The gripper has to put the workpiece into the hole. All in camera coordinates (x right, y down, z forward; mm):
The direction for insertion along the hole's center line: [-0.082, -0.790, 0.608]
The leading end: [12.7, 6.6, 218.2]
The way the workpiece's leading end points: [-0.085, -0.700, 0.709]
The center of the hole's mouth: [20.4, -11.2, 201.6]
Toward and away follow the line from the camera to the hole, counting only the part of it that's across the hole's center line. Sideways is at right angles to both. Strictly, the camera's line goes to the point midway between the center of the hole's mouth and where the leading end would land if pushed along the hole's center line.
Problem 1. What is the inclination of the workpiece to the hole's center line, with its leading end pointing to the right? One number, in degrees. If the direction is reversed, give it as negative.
-1
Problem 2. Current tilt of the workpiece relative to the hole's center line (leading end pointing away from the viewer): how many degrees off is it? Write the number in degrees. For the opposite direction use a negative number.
8
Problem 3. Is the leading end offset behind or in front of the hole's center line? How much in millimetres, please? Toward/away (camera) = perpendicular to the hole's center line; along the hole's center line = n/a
22.3 mm behind
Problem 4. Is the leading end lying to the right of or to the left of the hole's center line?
Left
